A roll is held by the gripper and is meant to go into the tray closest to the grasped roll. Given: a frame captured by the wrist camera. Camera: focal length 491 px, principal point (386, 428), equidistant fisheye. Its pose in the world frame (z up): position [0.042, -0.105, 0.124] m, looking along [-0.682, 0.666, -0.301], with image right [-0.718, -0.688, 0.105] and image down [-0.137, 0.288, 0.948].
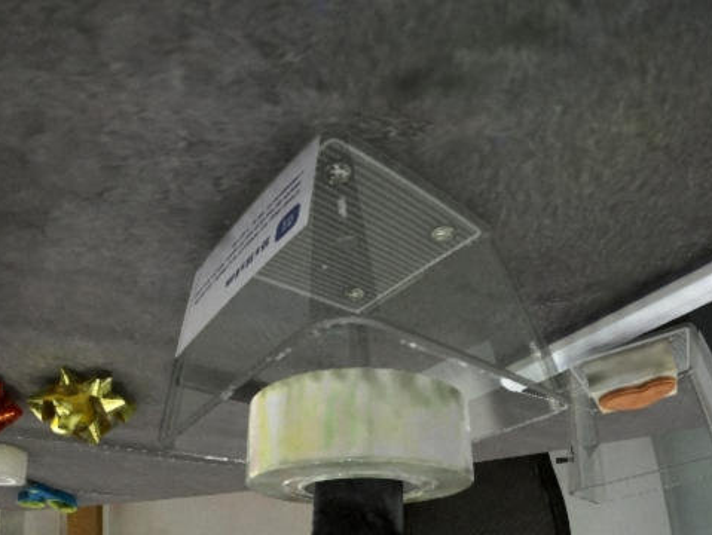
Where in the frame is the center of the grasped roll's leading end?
(358, 411)
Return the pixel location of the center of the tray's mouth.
(362, 427)
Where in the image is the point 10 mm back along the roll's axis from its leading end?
(359, 451)
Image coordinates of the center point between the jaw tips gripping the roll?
(364, 480)
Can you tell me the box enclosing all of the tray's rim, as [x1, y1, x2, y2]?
[160, 315, 571, 474]
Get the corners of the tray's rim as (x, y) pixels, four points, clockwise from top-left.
(160, 449), (338, 315), (571, 405), (372, 474)
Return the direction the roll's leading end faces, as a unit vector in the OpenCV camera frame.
[-0.03, -0.95, 0.31]
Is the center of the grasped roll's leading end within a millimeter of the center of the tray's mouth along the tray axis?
No
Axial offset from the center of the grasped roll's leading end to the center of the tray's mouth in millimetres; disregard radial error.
6 mm
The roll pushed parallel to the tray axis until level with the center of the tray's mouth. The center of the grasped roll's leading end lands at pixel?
(357, 391)
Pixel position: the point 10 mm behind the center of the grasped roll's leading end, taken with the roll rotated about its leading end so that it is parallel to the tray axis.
(362, 451)
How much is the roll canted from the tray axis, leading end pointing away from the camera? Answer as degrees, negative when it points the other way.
0
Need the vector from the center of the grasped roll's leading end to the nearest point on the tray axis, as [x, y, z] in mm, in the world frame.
[-20.9, 21.7, 0.0]
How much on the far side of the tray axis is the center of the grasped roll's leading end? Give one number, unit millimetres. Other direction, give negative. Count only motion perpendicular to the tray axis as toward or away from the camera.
-30
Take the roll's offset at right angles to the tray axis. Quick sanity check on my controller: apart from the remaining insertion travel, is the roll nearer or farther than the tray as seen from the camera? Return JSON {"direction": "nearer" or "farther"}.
{"direction": "nearer"}
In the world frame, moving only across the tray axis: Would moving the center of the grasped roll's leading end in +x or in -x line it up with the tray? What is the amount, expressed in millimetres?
21 mm -x
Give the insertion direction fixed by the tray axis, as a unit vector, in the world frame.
[0.00, 0.00, -1.00]
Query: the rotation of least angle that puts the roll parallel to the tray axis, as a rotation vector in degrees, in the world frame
[3, -3, 0]
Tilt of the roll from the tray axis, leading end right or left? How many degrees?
4° right
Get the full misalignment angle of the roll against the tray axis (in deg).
4
